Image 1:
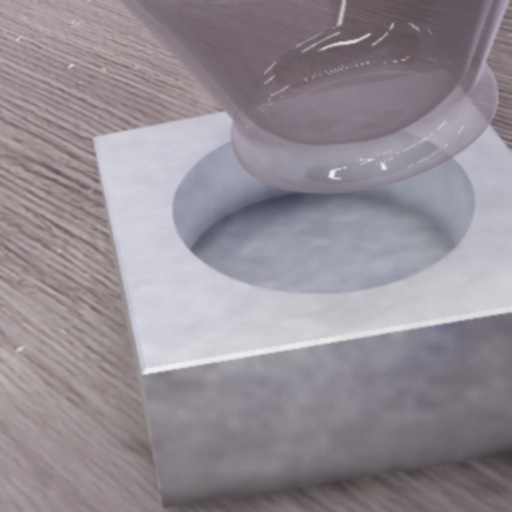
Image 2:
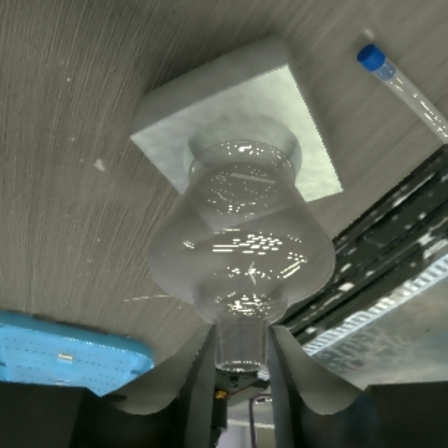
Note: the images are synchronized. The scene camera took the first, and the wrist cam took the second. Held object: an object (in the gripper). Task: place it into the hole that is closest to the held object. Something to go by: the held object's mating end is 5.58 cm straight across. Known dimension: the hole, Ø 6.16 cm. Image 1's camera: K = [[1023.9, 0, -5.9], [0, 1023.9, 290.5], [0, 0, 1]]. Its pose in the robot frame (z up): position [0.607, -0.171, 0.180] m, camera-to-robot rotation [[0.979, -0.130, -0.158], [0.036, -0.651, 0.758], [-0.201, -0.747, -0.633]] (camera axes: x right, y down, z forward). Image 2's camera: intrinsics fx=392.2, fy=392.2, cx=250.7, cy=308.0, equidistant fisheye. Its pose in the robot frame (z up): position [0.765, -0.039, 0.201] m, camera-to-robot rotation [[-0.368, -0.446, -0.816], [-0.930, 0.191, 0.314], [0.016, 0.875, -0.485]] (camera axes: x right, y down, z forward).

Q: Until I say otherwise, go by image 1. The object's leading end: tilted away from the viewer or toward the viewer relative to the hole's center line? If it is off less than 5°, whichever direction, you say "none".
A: none
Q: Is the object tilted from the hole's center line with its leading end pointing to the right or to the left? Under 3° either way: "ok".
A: right
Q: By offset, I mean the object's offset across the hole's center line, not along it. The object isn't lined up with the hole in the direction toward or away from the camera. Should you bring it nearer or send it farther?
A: Farther
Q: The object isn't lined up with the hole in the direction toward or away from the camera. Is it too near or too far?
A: Too near
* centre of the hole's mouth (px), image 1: [317, 198]
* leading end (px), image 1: [359, 124]
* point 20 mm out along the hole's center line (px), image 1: [317, 118]
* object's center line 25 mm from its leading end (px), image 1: [338, 9]
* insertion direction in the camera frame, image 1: [0.20, 0.75, 0.63]
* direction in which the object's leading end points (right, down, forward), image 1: [0.35, 0.77, 0.54]
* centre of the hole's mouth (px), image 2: [242, 161]
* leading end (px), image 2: [242, 173]
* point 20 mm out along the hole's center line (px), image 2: [242, 187]
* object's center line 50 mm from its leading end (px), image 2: [240, 269]
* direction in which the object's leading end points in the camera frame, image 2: [0.00, -0.95, 0.32]
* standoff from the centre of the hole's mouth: 19 mm
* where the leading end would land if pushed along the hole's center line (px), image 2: [242, 149]
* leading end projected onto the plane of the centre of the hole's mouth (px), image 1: [357, 201]
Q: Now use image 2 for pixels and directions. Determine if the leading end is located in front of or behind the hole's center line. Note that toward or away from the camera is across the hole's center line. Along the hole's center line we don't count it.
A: in front
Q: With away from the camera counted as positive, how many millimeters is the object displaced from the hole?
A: -8 mm
